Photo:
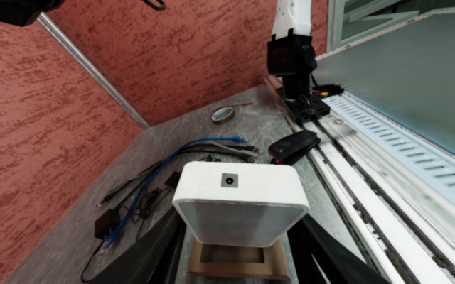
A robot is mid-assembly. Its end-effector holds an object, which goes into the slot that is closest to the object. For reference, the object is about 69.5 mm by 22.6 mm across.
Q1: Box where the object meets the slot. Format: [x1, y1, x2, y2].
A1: [130, 34, 380, 284]
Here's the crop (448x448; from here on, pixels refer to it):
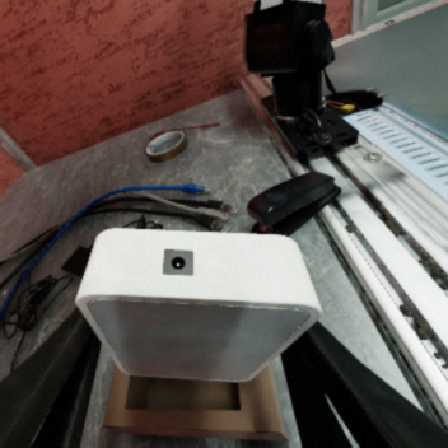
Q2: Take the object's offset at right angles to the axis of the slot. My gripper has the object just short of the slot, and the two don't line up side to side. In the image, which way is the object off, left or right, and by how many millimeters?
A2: Right, 13.5 mm
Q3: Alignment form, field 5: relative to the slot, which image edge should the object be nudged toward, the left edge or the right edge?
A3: Left edge
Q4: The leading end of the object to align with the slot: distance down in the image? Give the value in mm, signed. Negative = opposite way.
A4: 5.5
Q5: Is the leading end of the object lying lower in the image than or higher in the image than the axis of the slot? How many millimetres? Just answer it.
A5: 5.5 mm higher
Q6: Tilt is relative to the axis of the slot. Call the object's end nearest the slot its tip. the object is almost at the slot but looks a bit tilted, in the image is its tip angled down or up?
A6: its tip is angled up.
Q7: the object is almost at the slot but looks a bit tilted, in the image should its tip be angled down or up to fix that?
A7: its tip should be angled down.
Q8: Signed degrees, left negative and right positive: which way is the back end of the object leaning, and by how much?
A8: +22.6°
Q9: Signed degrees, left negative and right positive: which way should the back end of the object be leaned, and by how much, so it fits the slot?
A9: -22.6°
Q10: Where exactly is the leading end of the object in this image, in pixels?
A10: (185, 355)
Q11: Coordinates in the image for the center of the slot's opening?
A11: (179, 380)
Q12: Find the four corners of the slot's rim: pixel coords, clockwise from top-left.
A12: (132, 358), (234, 352), (241, 410), (124, 409)
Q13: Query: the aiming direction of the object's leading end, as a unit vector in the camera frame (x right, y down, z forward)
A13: [0.00, 0.73, 0.68]
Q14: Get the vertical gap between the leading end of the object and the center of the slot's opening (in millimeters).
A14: 24.3
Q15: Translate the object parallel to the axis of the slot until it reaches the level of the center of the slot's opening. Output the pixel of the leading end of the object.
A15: (198, 367)
